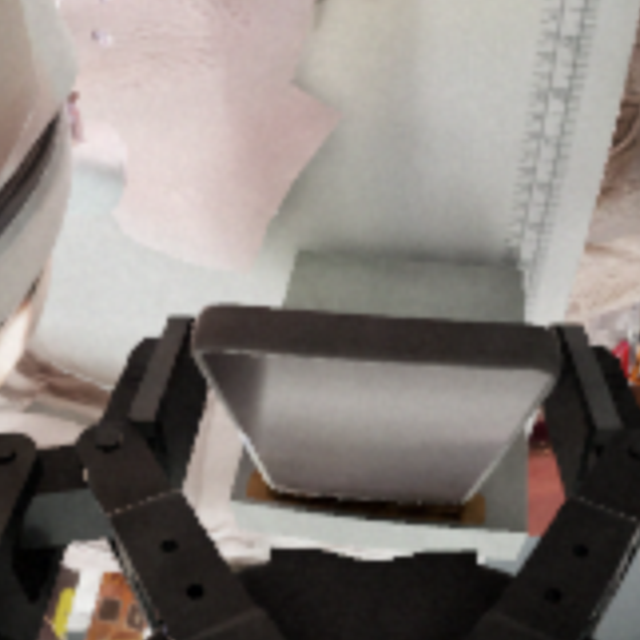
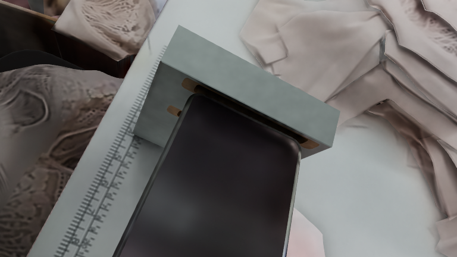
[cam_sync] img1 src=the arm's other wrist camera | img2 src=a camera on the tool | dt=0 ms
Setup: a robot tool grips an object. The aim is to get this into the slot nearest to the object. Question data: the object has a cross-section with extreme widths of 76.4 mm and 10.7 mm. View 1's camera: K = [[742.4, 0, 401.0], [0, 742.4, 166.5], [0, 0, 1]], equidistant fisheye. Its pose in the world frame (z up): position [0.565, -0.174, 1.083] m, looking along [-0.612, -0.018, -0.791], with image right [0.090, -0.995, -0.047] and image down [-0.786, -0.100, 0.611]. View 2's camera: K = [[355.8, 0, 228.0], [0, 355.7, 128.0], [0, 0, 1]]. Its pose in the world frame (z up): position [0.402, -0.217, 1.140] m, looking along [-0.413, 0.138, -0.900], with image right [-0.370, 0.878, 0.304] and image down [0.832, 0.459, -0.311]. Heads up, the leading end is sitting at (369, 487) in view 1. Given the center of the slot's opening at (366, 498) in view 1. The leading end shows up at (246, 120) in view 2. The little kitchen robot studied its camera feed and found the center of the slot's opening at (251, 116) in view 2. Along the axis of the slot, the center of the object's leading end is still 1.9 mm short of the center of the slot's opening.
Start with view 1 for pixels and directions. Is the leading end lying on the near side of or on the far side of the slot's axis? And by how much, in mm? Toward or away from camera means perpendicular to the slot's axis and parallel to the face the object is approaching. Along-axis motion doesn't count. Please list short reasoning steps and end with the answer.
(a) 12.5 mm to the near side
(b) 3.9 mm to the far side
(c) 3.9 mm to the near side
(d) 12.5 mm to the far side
View 1: leading end at (369, 487), slot at (366, 498)
View 2: leading end at (246, 120), slot at (251, 116)
Let g be the gap along the axis, d the offset away from view 1's camera, and s the offset to the right in view 1
s ≈ 1.5 mm
In view 1 it looks 4.3 mm out along the axis: 0.45 g + 0.89 d = 4.3
In view 2 it looks 3.3 mm out along the axis: 0.89 g + 0.45 d - 0.07 s = 3.3
Solving: g = 1.9 mm, d = 3.9 mm
So: b
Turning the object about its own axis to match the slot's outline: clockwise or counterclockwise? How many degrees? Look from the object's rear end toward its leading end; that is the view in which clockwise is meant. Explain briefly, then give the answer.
Across its leading end, its midline runs from (280, 480) to (459, 492)
Matched to the slot, that would run from (281, 475) to (458, 497)
So it's rolled about 3° counterclockwise
So: 3 degrees clockwise
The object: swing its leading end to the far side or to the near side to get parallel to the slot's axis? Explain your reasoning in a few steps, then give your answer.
Leading end at (369, 487)
50 mm back along its center line: (371, 459)
If it were straight, that would be at (370, 419)
The difference has a component of 36.3 px to the near side
At about 2.55 px/mm, that's 36.3 / 2.55 = 14.2 mm
Its rear end leans asin(14.2 / 50) = 16° that way, so its leading end points to the far side
So: Near side
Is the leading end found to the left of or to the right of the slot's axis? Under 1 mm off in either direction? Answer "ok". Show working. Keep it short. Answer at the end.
Leading end at (369, 487), slot at (366, 498)
Gap along the axis ≈ 1.9 mm
Pushed straight in, it lands at (369, 489)
Its miss has a component of 3.8 px right
Scale that way ≈ 2.59 px/mm
Offset = 3.8 / 2.59 = 1.5 mm
So: Right
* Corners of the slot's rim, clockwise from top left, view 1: (271, 473), (466, 495), (464, 520), (265, 497)
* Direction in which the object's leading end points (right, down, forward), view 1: [-0.05, 0.58, 0.81]
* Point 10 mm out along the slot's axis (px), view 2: (246, 130)
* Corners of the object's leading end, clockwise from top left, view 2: (198, 90), (299, 139), (291, 147), (193, 100)
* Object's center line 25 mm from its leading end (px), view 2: (237, 150)
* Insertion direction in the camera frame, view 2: [0.32, -0.86, 0.40]
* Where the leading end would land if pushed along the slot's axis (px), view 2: (247, 117)
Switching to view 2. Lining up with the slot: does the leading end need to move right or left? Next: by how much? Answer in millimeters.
2.0 mm right
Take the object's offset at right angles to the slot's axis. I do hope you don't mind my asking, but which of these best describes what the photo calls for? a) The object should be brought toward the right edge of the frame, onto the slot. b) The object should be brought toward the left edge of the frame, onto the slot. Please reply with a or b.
a
